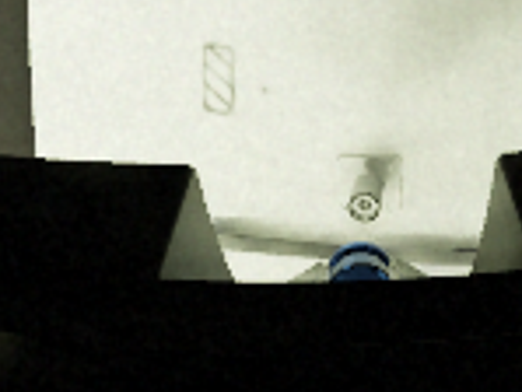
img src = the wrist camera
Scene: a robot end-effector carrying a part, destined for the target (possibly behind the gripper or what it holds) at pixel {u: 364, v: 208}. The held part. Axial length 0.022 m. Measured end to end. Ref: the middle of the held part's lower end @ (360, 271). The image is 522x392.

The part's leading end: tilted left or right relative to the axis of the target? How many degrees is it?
Can't tell exactly from this view: somewhere between 33° left and 2° right. I'd look again from closer, or from another side.
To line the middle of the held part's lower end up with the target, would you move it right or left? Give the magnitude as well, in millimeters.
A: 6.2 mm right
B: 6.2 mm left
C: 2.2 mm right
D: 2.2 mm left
D
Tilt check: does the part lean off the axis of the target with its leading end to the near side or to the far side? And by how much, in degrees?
Unclear from this view: probably between 16° to the near side and 19° to the far side. I'd look again from closer, or from another side.
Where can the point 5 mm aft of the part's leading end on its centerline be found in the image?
(360, 278)
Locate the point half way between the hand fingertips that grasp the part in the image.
(356, 277)
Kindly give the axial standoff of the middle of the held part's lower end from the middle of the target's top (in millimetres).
33.5 mm
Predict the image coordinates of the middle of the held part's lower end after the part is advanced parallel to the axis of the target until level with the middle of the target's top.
(372, 209)
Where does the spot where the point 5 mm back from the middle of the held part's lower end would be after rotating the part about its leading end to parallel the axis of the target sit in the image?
(358, 282)
